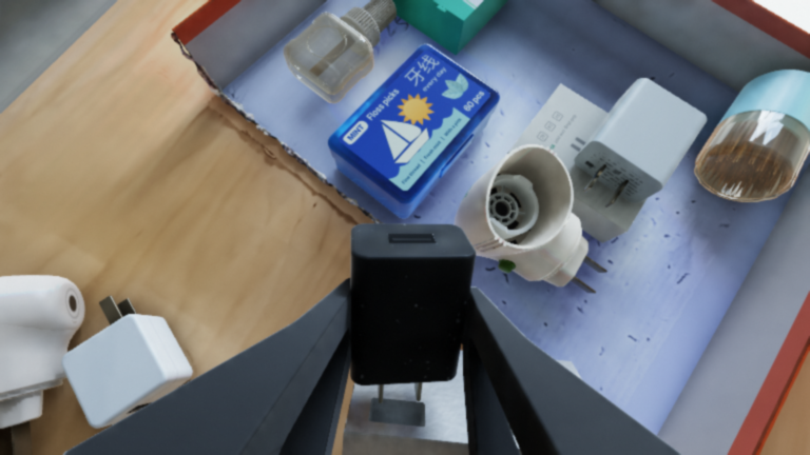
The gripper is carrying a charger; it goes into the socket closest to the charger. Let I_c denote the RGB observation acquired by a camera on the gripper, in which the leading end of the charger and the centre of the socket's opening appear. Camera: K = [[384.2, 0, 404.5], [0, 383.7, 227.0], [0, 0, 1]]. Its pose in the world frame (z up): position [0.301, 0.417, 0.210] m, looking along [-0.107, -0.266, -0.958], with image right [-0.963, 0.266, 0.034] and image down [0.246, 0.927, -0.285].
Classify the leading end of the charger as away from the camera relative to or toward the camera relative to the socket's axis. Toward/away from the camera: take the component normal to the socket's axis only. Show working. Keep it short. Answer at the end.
Leading end at [398, 395], socket at [397, 411]
Gap along the axis ≈ 2.2 mm
Pushed straight in, it lands at [398, 400]
Its miss has a component of 10.8 px away from the camera
Scale that way ≈ 2.25 px/mm
Offset = 10.8 / 2.25 = 4.8 mm
=> Away
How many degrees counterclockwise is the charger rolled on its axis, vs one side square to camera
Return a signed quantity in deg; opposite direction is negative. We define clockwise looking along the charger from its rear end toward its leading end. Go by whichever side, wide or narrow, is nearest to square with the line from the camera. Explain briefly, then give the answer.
Across its leading end, its midline runs from [378, 396] to [419, 394]
Square to the camera, that would run from [378, 393] to [419, 397]
So it's rolled about 10° counterclockwise
=> 10
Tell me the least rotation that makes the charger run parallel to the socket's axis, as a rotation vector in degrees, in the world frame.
[6, -4, -1]
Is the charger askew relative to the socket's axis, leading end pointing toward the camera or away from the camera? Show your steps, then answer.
If it were straight, the charger would be seen about 49° from end-on
It's seen about 41° from end-on
Its rear end leans 49 - 41 = 8° toward the camera, so its leading end points away from the camera
=> Away
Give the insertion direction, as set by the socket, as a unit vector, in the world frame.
[0.30, 0.77, -0.57]
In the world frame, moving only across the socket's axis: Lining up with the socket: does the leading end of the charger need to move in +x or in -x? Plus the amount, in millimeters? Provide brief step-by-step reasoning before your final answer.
Move right ≈ 0.2 mm, along [-0.92, 0.38, 0.04]
Move away from the camera ≈ -4.8 mm, along [-0.24, -0.51, -0.82]
x: 0.2 × -0.92 + -4.8 × -0.24 = 1.0 mm
=> +x, 1.0 mm
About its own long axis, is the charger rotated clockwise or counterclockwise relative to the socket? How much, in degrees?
Counterclockwise, 9°
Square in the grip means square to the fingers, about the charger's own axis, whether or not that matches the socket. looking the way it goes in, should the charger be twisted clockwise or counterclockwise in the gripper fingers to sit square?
clockwise
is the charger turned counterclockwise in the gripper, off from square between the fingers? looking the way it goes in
yes
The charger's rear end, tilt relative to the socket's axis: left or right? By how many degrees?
Left, 1°
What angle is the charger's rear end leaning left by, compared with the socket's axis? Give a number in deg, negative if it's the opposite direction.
1
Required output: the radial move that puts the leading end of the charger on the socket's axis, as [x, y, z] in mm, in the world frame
[1.0, 2.5, 4.0]
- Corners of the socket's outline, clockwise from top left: [371, 397], [424, 402], [425, 427], [368, 421]
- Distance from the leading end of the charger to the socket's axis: 4.8 mm
